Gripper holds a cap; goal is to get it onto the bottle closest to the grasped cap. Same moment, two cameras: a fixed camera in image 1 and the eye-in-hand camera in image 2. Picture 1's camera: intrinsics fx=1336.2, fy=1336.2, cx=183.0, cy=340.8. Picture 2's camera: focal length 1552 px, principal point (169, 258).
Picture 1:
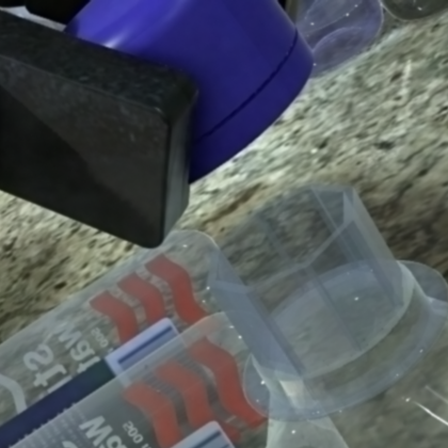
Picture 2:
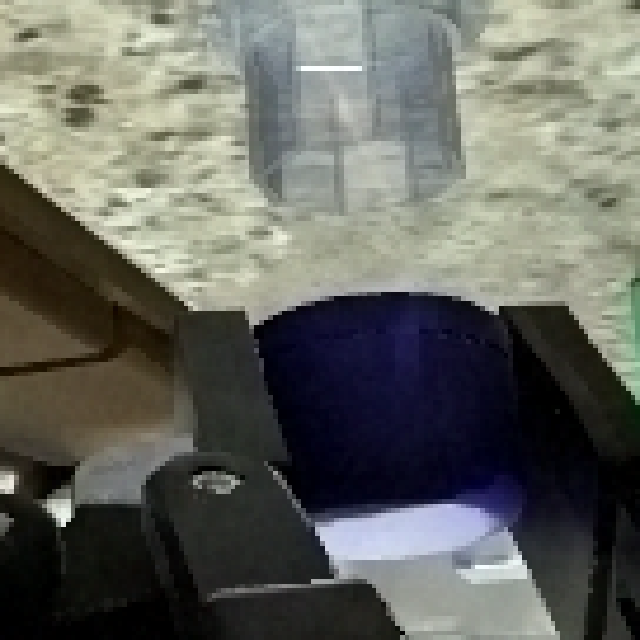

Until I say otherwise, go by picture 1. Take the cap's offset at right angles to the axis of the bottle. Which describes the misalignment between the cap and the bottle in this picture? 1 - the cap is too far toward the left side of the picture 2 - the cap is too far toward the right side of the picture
2

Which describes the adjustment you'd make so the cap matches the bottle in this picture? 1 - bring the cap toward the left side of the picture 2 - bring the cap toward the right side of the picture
1

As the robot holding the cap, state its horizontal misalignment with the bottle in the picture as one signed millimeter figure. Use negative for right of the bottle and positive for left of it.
-1.6 mm

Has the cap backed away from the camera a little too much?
No

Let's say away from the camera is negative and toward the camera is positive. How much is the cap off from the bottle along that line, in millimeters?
+1.0 mm

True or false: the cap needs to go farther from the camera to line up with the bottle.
True

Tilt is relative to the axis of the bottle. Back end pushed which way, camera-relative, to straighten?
Toward the camera.

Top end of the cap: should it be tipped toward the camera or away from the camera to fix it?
toward

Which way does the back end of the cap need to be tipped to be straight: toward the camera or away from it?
The back end needs to be tipped toward the camera.

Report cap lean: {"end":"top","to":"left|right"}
{"end":"top","to":"left"}
